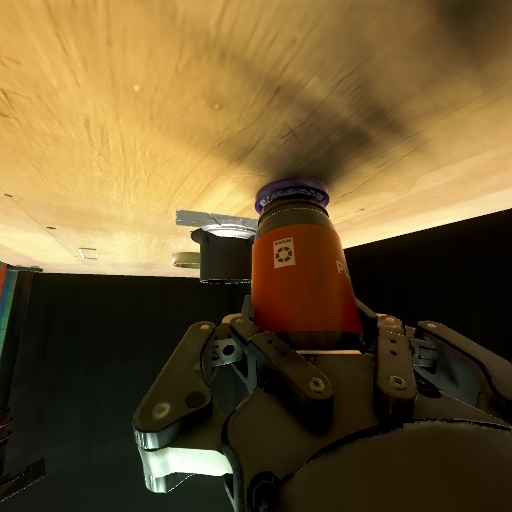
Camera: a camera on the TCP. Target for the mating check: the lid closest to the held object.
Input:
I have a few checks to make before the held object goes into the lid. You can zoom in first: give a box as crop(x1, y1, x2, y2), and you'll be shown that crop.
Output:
crop(120, 130, 400, 410)
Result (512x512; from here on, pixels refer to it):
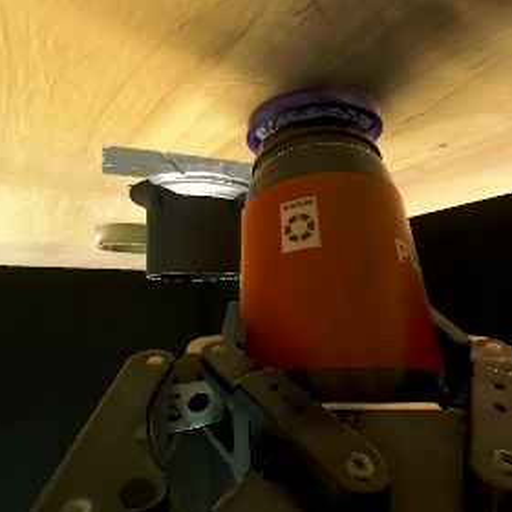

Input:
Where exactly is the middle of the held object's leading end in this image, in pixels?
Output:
[313, 158]

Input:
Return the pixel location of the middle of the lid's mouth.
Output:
[312, 138]

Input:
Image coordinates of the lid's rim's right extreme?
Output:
[374, 132]

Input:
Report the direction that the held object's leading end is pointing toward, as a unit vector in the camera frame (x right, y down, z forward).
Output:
[0.00, -0.88, 0.48]

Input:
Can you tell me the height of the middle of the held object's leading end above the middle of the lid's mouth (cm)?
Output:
1.0

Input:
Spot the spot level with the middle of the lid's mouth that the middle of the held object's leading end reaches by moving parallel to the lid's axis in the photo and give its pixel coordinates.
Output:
[312, 140]

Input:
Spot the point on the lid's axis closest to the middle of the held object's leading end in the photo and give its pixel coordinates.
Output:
[313, 157]

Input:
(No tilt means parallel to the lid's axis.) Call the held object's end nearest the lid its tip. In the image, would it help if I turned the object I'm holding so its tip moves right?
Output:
Yes

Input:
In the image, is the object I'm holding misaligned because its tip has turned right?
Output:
No

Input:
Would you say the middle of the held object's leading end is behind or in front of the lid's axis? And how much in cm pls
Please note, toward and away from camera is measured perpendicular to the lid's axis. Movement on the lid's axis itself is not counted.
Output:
0.2 cm behind

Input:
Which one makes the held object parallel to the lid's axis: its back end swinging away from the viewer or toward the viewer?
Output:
Away

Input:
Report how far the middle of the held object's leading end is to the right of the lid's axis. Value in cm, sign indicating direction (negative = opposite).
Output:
0.0
